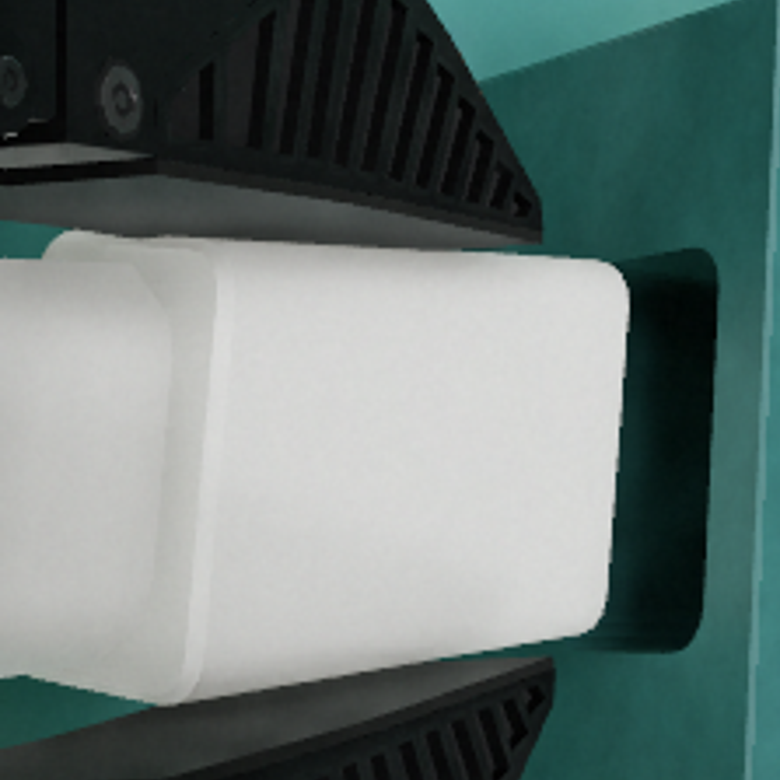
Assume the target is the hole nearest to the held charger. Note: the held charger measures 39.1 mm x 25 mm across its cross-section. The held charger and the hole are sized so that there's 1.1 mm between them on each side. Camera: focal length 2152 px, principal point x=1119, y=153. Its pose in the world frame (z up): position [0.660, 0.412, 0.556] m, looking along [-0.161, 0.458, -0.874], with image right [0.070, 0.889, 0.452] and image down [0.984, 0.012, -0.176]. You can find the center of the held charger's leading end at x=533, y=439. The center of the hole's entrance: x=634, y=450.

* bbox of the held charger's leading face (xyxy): [431, 251, 639, 639]
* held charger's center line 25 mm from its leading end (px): x=353, y=448
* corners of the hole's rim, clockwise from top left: x=575, y=269, x=721, y=241, x=701, y=654, x=552, y=650
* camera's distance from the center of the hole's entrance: 23.4 cm
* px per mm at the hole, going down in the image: 9.6
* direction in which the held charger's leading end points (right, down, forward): [0.45, 0.08, 0.89]
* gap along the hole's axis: 0.56 cm
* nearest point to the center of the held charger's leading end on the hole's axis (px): x=588, y=447
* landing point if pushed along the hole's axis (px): x=578, y=442
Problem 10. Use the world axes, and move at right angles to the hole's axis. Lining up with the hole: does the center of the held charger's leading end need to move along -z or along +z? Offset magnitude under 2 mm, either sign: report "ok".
+z
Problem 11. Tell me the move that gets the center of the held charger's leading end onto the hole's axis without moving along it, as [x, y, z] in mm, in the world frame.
[1.6, 3.4, 10.3]
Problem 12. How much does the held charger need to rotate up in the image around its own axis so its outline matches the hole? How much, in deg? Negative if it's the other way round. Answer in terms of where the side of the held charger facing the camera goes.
8
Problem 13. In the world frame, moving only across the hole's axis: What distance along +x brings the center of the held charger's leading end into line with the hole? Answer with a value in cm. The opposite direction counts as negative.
0.16
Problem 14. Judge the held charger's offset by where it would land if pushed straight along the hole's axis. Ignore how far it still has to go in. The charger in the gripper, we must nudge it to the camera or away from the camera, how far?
To the camera, 11.0 mm.
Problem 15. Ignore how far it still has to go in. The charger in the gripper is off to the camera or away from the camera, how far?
Away from the camera, 11.0 mm.
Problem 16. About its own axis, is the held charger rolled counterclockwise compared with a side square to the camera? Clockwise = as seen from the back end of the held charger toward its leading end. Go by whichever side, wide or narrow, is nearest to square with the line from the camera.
no
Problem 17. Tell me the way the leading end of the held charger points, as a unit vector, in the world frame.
[-0.03, 0.81, -0.59]
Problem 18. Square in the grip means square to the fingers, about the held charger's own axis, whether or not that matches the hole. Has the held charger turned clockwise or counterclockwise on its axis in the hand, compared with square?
clockwise
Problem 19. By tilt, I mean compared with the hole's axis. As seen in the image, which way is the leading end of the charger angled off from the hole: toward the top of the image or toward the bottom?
top
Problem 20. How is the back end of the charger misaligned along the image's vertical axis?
Tilted down
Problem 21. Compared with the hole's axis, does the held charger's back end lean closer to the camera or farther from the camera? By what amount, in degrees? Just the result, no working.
17° closer
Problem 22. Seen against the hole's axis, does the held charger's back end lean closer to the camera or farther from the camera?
closer
